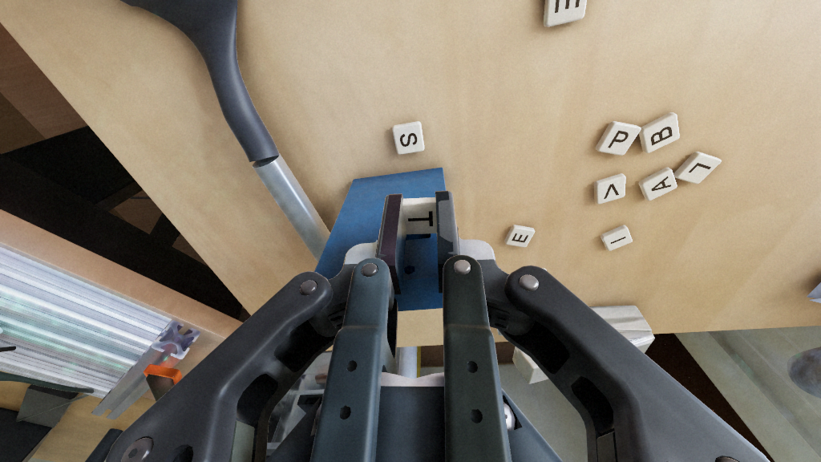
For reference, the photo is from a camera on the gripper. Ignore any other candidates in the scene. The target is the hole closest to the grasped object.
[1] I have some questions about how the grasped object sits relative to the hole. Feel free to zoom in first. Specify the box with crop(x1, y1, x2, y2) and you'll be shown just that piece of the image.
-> crop(360, 160, 470, 270)
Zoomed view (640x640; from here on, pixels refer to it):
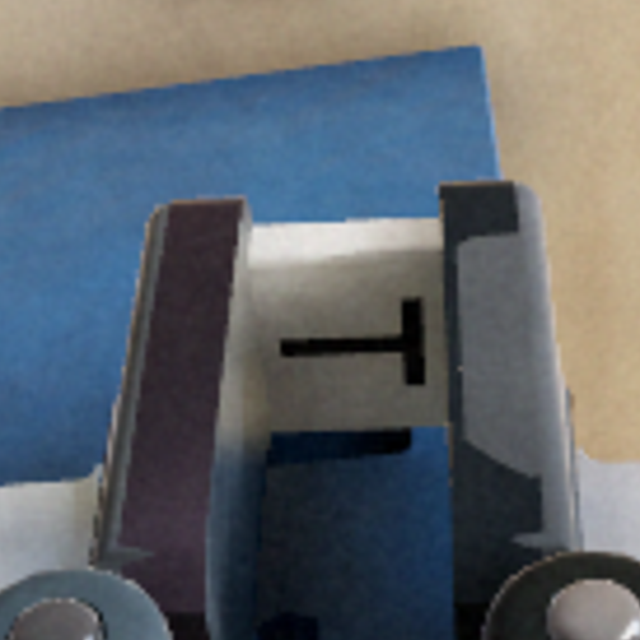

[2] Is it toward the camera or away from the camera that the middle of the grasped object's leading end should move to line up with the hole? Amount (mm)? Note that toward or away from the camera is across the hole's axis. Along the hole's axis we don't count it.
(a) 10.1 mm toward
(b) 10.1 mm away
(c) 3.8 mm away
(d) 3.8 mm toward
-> c

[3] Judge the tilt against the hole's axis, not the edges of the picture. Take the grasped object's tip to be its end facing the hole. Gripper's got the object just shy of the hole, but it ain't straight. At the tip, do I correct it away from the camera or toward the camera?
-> Toward

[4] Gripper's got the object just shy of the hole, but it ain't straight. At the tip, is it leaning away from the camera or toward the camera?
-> Away

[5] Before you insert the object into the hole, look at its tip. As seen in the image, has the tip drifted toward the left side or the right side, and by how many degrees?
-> The left side, 4 degrees
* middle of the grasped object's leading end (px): (358, 417)
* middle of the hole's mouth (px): (295, 443)
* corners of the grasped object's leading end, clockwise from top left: (248, 404), (470, 396), (472, 430), (245, 438)
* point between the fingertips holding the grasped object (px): (350, 283)
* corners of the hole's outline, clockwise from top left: (184, 435), (411, 411), (413, 451), (178, 476)
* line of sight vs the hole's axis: 52°
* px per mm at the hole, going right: 11.5
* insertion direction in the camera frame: [0.16, 0.78, 0.60]
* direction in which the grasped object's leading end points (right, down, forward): [0.08, 0.73, 0.68]
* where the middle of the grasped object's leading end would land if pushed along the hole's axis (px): (365, 458)
